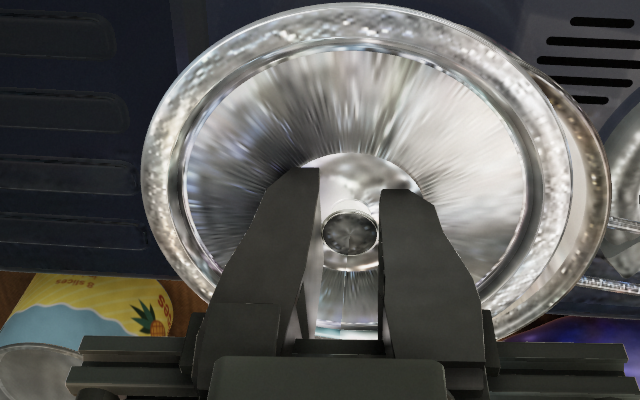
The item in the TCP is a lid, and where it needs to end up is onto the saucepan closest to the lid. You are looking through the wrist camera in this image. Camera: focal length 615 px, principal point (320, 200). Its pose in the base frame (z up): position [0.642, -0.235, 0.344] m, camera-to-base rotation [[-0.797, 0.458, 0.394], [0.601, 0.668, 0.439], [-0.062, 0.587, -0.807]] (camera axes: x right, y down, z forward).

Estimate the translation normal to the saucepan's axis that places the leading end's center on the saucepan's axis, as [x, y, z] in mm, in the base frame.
[-6.0, 13.6, 0.0]

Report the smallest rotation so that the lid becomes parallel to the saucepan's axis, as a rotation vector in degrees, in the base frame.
[0, -1, 0]

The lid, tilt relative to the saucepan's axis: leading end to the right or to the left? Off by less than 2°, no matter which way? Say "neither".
neither

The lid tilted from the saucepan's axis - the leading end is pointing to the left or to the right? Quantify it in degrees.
1° right

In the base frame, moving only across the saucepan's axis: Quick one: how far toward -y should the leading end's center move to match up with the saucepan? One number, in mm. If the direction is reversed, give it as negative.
-13.6

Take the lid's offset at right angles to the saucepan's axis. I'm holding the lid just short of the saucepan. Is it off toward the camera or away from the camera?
It's off toward the camera.

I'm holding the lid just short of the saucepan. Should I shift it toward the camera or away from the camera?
I should shift it away from the camera.

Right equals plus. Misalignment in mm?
-12.4 mm

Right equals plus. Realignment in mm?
12.4 mm

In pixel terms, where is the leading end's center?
(351, 207)

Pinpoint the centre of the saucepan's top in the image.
(402, 230)

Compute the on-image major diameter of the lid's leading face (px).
362

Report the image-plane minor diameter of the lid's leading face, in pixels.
292

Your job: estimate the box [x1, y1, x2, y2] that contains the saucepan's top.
[206, 38, 613, 361]

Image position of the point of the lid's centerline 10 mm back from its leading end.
(349, 233)

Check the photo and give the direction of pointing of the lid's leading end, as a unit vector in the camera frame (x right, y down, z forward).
[0.07, -0.59, 0.80]

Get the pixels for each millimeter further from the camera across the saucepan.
3.1

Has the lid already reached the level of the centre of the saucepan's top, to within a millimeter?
Yes

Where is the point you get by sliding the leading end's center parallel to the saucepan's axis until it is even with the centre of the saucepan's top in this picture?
(351, 204)

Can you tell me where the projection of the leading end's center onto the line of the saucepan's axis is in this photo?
(403, 232)

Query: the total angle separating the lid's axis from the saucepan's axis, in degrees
1

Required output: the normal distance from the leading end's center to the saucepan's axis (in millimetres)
14.9
